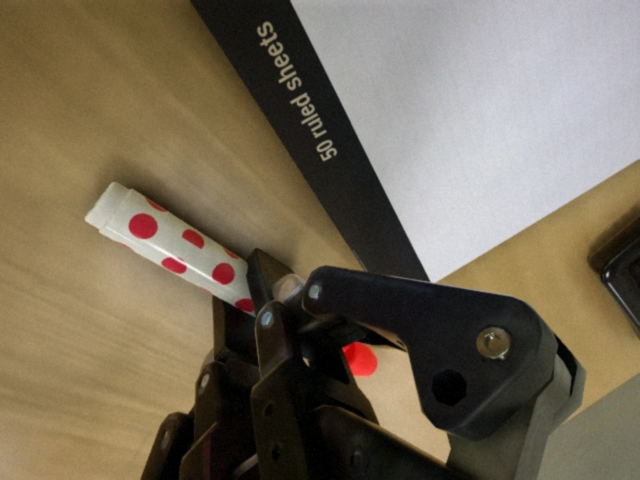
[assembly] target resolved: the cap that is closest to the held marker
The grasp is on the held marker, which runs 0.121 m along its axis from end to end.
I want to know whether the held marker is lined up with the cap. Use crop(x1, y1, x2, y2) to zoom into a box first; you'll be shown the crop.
crop(300, 300, 400, 400)
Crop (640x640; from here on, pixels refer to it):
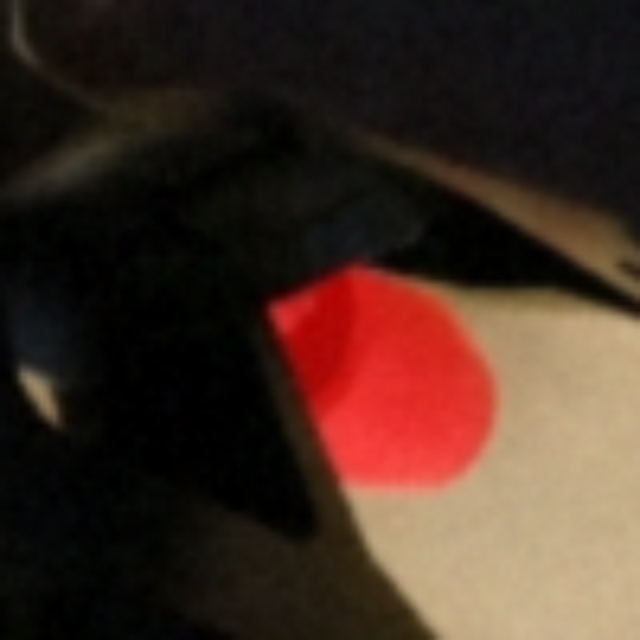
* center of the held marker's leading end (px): [290, 297]
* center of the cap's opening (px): [288, 329]
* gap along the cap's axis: 1.9 mm
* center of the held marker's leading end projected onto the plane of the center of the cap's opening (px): [305, 306]
